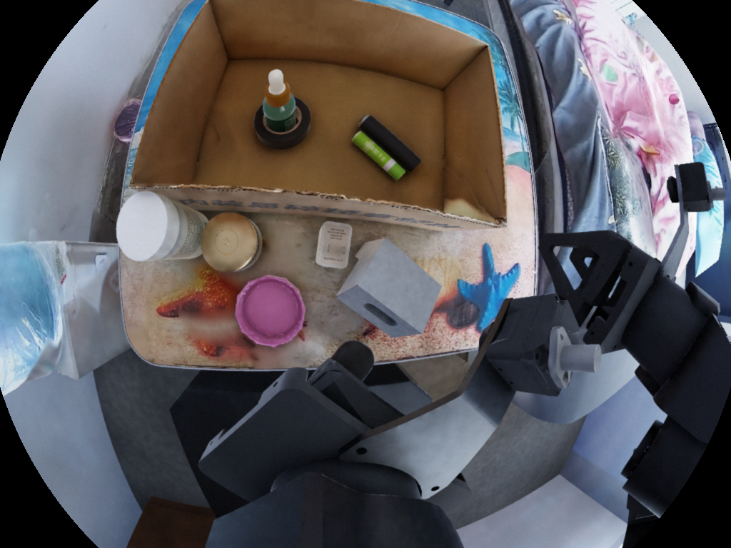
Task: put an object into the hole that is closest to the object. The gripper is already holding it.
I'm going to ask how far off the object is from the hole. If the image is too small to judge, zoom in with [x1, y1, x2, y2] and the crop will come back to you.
[330, 270, 470, 410]
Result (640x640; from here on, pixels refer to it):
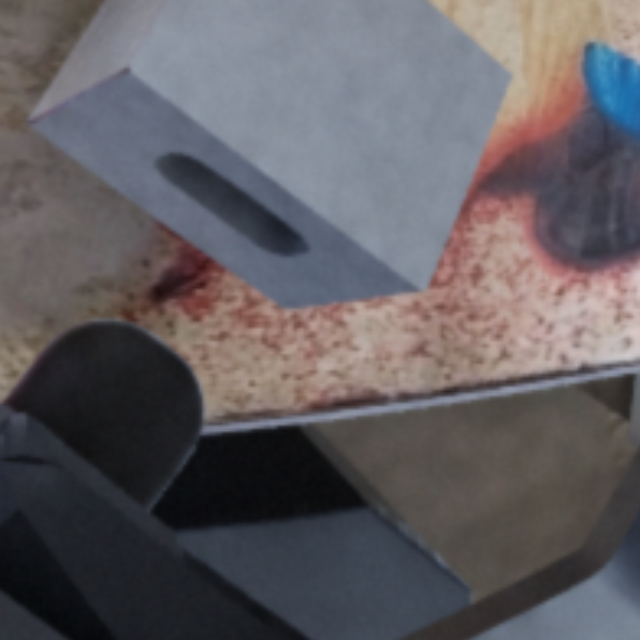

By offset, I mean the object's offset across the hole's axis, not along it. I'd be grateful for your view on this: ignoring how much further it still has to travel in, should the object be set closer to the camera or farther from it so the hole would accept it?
farther

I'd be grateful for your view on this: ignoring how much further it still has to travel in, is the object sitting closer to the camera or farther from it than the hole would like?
closer

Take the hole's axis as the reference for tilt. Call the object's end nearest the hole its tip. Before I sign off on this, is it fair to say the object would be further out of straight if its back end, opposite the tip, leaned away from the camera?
Yes

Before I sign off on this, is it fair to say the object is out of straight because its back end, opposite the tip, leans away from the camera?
Yes
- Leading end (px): (162, 343)
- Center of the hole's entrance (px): (232, 206)
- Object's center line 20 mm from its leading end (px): (86, 444)
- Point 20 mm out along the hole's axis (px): (181, 304)
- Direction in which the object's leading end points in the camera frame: [0.58, -0.73, 0.37]
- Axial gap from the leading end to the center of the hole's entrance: 29.6 mm
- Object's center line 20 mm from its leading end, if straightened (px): (103, 452)
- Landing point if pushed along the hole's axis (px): (241, 192)
